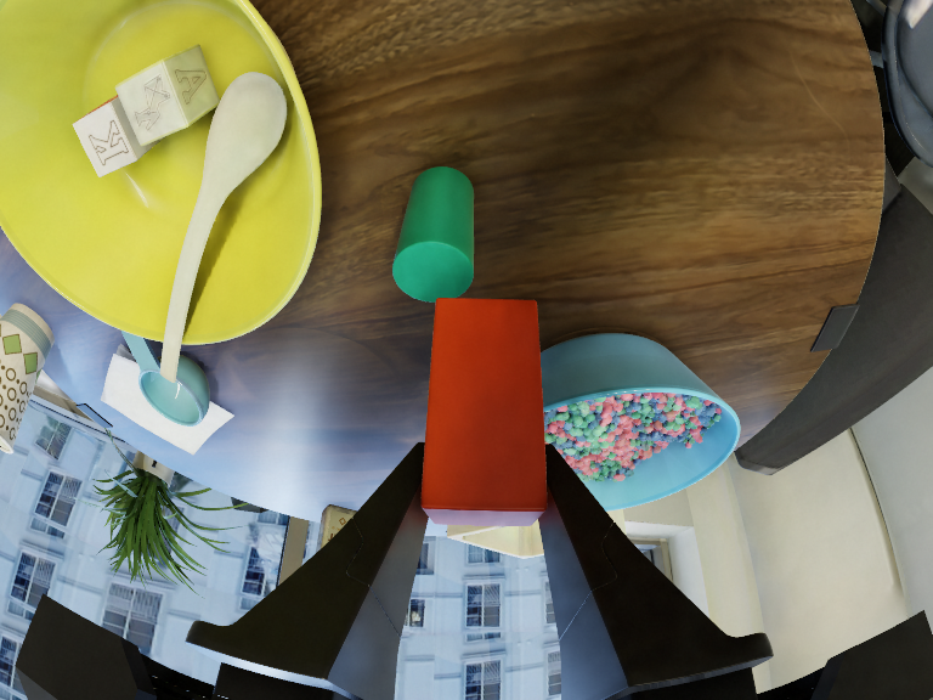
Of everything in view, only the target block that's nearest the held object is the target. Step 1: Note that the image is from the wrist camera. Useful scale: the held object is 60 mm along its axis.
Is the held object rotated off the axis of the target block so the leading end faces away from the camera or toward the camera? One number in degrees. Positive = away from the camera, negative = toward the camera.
-10.5

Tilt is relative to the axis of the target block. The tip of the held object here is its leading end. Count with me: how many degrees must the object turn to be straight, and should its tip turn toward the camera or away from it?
10.5 degrees, away from the camera.

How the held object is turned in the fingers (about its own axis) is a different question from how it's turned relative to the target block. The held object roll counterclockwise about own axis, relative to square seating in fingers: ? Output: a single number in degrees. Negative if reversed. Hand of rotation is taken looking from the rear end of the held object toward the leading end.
-0.2

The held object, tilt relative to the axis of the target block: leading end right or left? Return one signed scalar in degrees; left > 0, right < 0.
0.4

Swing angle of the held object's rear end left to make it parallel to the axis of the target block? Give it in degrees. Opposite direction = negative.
0.4
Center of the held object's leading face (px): [486, 324]
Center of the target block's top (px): [432, 274]
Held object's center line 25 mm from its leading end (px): [485, 398]
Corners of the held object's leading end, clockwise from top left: [435, 296], [537, 297], [528, 348], [443, 347]
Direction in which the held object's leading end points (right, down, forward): [0.03, -0.87, 0.49]
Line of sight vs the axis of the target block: 40.5°
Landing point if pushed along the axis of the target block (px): [486, 278]
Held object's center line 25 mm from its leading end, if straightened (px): [486, 390]
